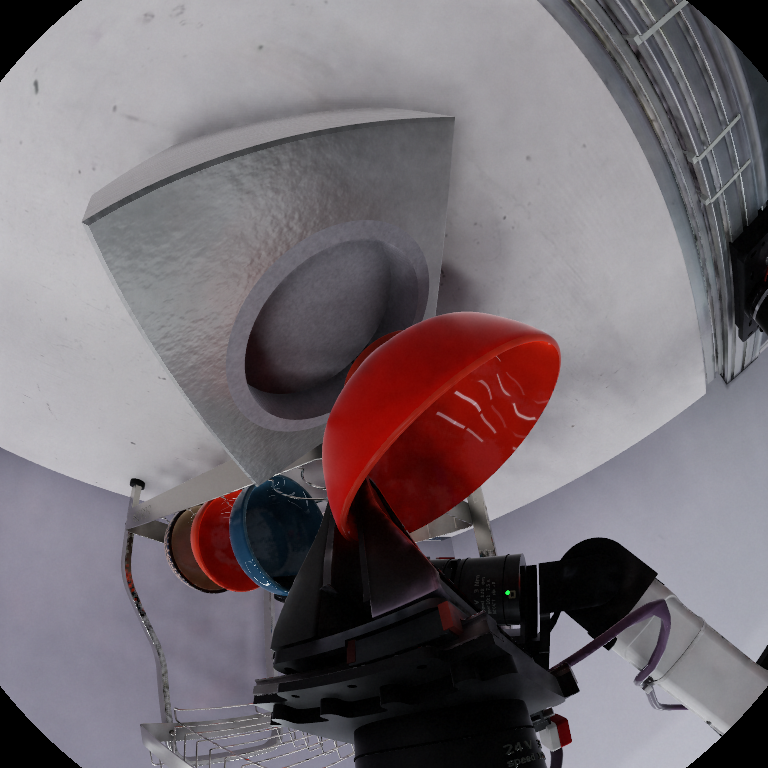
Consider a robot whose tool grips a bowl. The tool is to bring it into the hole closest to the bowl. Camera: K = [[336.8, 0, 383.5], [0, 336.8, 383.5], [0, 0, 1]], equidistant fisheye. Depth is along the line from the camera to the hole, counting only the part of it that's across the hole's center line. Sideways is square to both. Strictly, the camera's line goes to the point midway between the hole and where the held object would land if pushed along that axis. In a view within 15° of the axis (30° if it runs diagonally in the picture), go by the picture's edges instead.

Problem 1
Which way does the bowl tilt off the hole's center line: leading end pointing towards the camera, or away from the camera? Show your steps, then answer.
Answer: Leading end at (388, 373)
50 mm back along its center line: (455, 444)
If it were straight, that would be at (464, 441)
The difference has a component of 3.4 px towards the camera
At about 0.5 px/mm, that's 3.4 / 0.5 = 6.8 mm
Its back end leans asin(6.8 / 50) = 8° that way, so its leading end points away from the camera
So: away
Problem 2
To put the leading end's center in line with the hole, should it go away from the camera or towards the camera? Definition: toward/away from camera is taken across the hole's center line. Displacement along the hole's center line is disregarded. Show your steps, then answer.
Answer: Leading end at (388, 373), hole at (342, 339)
Gap along the axis ≈ 7.7 mm
Pushed straight in, it lands at (378, 364)
Its miss has a component of 42.3 px away from the camera
Scale that way ≈ 1.26 px/mm
Offset = 42.3 / 1.26 = 33.6 mm
So: towards
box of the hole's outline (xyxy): [244, 239, 418, 419]
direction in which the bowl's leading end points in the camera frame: [-0.54, -0.60, 0.59]
